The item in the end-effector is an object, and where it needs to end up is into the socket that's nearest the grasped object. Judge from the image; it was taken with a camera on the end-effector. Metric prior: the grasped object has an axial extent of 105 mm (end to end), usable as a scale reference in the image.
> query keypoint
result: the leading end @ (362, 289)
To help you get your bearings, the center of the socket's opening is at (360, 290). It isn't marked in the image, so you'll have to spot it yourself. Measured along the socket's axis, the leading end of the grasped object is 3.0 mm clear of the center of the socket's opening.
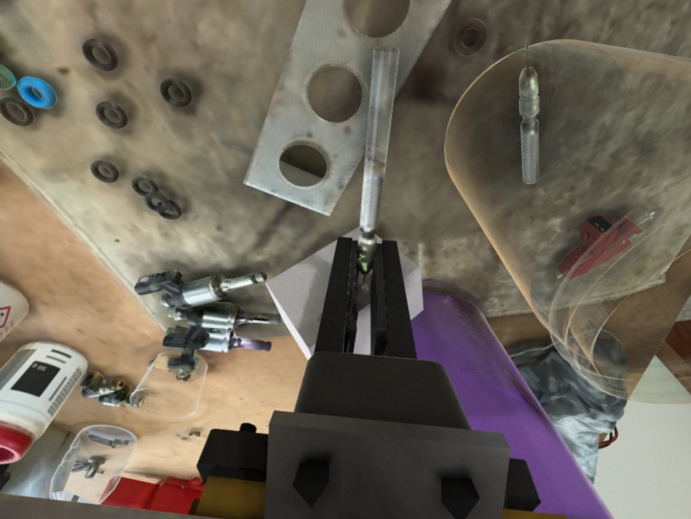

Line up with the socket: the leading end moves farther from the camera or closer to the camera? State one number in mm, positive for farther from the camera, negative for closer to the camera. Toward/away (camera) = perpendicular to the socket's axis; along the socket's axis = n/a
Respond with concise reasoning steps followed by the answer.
Leading end at (362, 289), socket at (360, 290)
Gap along the axis ≈ 3.0 mm
Pushed straight in, it lands at (363, 293)
Its miss has a component of 3.9 px closer to the camera
Scale that way ≈ 1.62 px/mm
Offset = 3.9 / 1.62 = 2.4 mm
=> +2.4
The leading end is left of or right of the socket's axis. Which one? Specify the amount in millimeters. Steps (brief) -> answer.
Leading end at (362, 289), socket at (360, 290)
Gap along the axis ≈ 3.0 mm
Pushed straight in, it lands at (363, 293)
Its miss has a component of 2.4 px right
Scale that way ≈ 2.03 px/mm
Offset = 2.4 / 2.03 = 1.2 mm
=> Right, 1.2 mm
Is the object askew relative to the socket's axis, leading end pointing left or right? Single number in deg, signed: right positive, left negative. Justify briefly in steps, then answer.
Leading end at (362, 289)
50 mm back along its center line: (371, 204)
If it were straight, that would be at (343, 205)
The difference has a component of 27.2 px right
At about 2.54 px/mm, that's 27.2 / 2.54 = 10.7 mm
Its back end leans asin(10.7 / 50) = 12° that way, so its leading end points left
=> -12
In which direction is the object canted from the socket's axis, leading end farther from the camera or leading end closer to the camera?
Farther
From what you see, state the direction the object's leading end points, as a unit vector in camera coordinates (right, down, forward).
[-0.04, 0.83, 0.56]
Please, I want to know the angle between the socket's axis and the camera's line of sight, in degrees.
40°
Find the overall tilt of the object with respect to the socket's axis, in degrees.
13°
